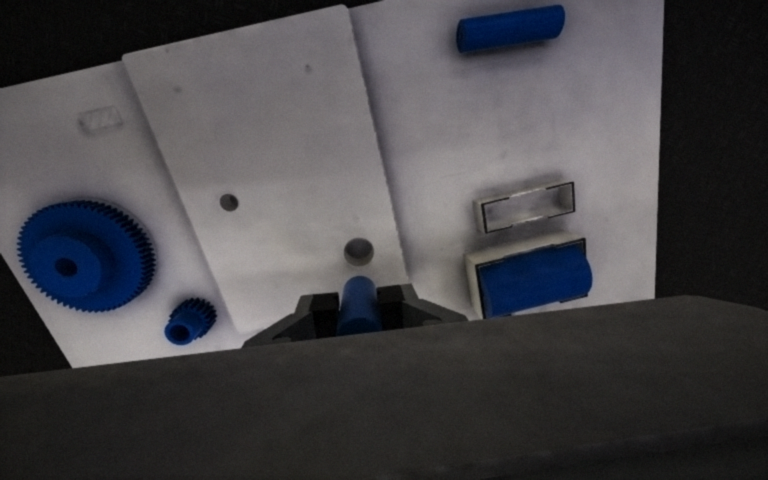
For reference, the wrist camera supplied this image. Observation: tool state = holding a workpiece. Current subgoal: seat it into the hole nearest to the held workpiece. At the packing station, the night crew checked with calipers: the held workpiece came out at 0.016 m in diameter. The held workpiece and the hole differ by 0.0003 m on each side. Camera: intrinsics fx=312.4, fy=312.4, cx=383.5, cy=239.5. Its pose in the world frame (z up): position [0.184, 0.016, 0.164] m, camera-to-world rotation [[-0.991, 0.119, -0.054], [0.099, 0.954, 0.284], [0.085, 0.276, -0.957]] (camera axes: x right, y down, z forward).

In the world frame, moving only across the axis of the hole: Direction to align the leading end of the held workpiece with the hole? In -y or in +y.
-y

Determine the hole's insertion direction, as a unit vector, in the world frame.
[0.00, 0.00, -1.00]

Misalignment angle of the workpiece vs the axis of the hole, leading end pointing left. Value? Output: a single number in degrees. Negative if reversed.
-0.6

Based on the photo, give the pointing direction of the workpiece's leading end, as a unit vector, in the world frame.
[0.00, 0.11, -0.99]

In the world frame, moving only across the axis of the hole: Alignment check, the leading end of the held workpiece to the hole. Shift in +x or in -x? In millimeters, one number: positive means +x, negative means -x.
-1

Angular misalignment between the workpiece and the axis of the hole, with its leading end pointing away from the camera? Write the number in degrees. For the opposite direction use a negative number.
+6.2

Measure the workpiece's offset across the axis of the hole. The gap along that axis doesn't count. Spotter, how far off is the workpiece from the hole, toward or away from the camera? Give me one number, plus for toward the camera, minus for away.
-10 mm

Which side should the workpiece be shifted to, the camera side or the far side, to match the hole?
The camera side, 10 mm.

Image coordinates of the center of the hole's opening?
[358, 252]

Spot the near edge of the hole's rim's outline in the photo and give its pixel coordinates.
[358, 238]

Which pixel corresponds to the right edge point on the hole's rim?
[373, 252]

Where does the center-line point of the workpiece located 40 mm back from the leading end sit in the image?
[359, 329]

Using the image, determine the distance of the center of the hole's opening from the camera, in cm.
17.7 cm

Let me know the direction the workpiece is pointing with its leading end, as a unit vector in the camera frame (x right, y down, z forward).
[-0.07, -0.17, 0.98]

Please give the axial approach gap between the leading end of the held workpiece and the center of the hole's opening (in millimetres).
30 mm

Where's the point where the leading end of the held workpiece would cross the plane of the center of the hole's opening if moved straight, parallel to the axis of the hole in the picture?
[359, 268]

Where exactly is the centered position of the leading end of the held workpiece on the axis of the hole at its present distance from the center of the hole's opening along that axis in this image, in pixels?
[359, 272]
